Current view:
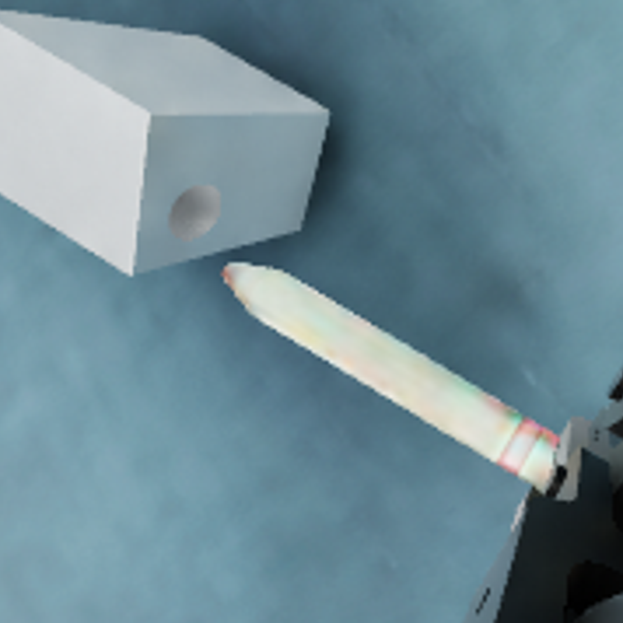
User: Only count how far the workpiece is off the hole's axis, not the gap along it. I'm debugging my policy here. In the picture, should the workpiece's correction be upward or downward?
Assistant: Upward

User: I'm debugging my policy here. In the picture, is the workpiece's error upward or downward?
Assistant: Downward

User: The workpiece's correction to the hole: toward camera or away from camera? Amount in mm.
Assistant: Away from camera, 8.3 mm.

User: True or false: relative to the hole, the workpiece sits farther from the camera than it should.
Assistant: False
